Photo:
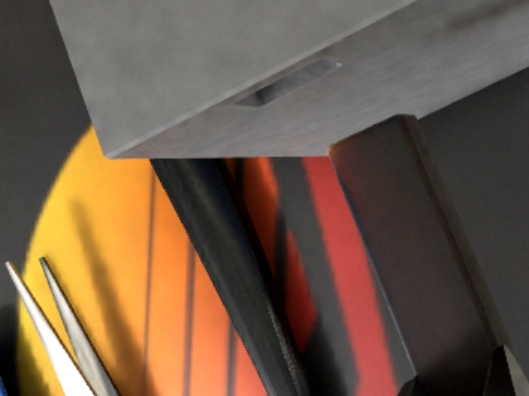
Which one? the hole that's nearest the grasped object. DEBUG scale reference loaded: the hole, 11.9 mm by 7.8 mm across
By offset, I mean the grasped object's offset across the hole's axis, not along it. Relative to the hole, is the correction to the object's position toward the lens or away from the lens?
Toward the lens
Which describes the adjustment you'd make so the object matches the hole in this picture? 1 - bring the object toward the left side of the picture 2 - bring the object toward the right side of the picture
1
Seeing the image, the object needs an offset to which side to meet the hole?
The left
